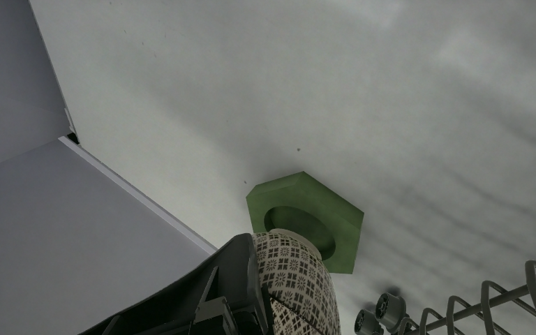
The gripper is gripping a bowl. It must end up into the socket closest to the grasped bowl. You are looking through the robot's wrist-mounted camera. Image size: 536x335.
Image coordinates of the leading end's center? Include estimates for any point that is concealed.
(293, 247)
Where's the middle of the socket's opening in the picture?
(297, 235)
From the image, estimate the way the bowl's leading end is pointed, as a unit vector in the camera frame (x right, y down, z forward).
[0.47, -0.62, 0.63]
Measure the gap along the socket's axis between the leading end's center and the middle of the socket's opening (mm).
20.8
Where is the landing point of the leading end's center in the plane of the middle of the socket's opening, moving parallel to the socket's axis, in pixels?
(301, 230)
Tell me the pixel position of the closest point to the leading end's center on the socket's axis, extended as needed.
(289, 251)
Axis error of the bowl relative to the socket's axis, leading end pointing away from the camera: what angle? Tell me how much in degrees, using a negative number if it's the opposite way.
-6
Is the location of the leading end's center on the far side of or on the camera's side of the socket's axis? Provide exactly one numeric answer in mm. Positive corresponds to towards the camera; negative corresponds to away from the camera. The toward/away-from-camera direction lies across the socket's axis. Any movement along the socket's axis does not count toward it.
10.7
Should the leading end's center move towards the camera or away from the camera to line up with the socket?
away
